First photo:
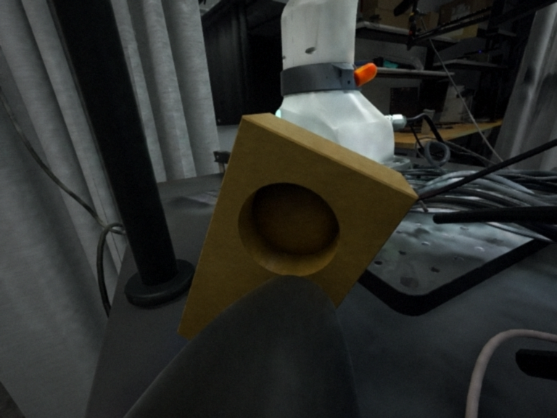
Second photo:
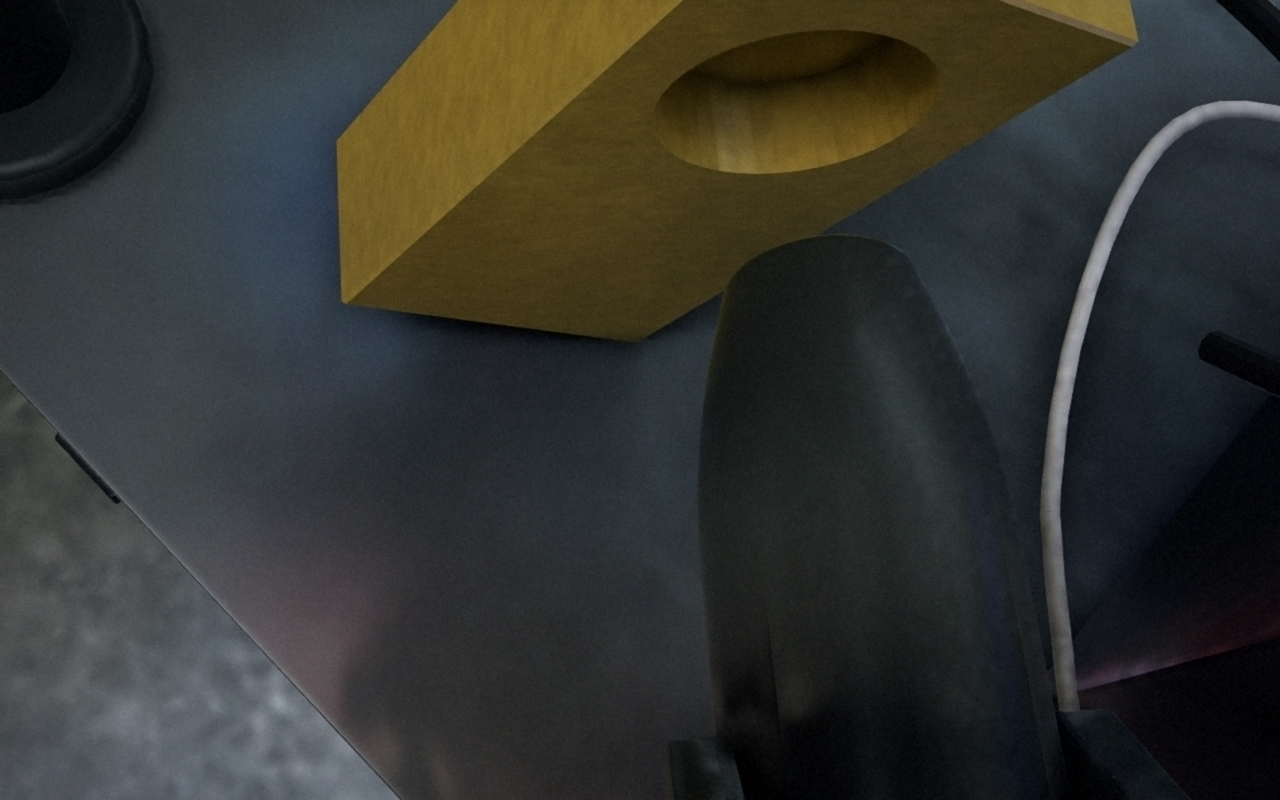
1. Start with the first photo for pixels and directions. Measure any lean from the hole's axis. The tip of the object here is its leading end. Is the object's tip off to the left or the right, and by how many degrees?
The right, 3°
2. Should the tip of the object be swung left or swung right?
It should be swung left.
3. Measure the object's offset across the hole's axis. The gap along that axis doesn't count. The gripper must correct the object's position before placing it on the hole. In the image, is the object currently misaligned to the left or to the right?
To the right
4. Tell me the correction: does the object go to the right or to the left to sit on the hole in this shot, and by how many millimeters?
To the left, 11.0 millimeters
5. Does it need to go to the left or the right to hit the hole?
left
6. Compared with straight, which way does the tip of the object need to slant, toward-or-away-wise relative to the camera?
Toward the camera
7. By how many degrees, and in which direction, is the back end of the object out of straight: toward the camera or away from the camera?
5°, toward the camera
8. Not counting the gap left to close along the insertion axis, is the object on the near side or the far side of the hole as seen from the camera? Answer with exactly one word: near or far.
far
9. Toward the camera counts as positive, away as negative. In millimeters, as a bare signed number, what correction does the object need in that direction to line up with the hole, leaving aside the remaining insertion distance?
15.3
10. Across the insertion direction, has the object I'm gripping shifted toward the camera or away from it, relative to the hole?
It has shifted away from the camera.
